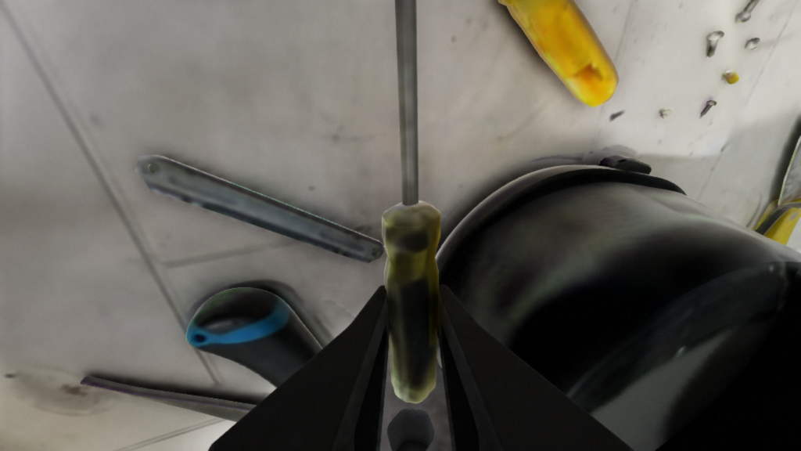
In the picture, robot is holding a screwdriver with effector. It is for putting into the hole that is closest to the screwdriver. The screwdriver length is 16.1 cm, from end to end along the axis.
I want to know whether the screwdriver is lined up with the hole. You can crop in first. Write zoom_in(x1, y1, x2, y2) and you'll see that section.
zoom_in(300, 181, 570, 451)
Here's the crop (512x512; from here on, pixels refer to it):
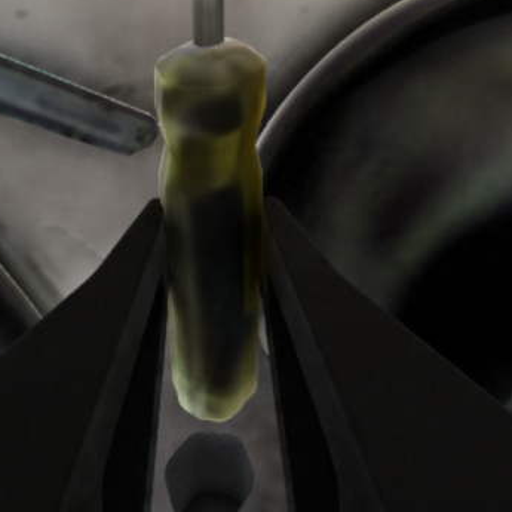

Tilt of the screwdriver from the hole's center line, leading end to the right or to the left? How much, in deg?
0.6° left

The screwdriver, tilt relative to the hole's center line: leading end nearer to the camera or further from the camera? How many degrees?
4.4° nearer

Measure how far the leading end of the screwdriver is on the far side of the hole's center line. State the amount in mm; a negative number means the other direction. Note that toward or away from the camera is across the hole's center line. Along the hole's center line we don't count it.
1

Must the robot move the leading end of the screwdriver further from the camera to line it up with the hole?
no
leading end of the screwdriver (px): (214, 397)
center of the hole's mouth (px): (209, 474)
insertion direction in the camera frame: [0.04, 0.87, 0.49]
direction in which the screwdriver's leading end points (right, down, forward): [0.04, 0.90, 0.43]
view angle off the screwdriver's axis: 35.9°
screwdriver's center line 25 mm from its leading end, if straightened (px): (212, 328)
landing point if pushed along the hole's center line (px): (217, 468)
